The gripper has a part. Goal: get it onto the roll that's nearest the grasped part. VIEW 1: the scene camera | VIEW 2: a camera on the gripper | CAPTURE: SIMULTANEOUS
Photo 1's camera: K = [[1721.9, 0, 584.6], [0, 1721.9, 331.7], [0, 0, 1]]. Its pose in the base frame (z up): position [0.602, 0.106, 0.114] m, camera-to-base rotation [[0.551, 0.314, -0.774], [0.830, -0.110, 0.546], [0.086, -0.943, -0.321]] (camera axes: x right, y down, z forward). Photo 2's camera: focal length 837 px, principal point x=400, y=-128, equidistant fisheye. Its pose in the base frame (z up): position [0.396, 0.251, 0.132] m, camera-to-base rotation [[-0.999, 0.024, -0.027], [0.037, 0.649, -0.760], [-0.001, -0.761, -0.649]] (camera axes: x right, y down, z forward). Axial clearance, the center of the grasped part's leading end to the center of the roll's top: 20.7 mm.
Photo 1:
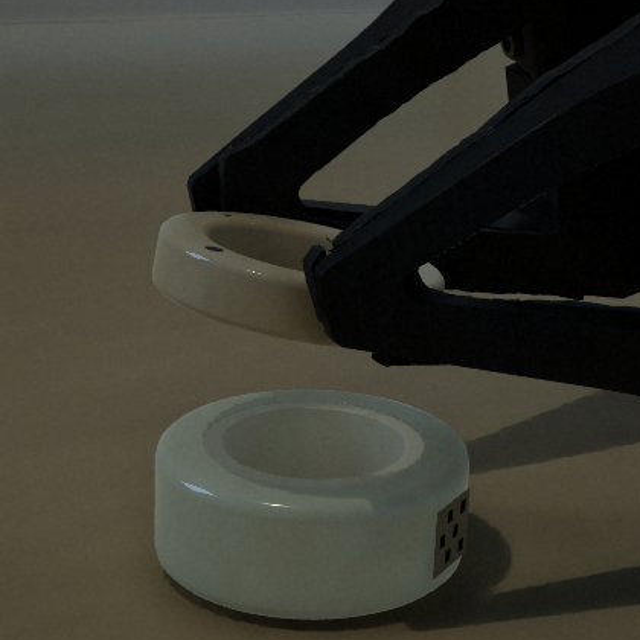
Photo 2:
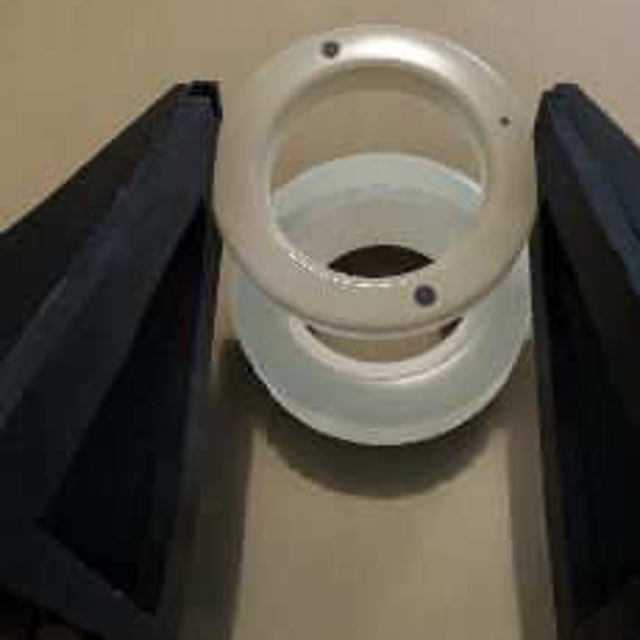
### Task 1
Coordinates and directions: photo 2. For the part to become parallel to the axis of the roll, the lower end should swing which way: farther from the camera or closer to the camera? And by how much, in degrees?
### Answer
Closer, 10°
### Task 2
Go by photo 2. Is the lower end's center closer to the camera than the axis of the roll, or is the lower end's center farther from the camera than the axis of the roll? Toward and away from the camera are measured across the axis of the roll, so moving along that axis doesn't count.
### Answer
Farther
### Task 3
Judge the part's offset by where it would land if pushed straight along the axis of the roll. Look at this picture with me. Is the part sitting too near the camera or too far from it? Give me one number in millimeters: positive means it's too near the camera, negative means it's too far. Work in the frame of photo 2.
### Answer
-3.9 mm
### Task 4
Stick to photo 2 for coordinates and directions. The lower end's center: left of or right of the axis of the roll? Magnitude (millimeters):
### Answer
Left, 0.1 mm
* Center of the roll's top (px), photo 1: x=315, y=441
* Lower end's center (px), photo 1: x=294, y=306
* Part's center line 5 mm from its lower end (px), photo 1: x=301, y=271
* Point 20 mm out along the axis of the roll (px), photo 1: x=320, y=307
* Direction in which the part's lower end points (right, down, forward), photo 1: [-0.23, 0.95, 0.22]
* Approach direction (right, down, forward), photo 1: [-0.09, 0.94, 0.32]
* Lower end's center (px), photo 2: x=375, y=188
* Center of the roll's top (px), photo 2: x=381, y=277
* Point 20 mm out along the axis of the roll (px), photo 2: x=378, y=218
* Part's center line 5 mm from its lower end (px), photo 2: x=375, y=175
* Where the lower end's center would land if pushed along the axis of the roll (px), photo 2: x=379, y=253
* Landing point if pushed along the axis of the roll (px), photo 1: x=290, y=445
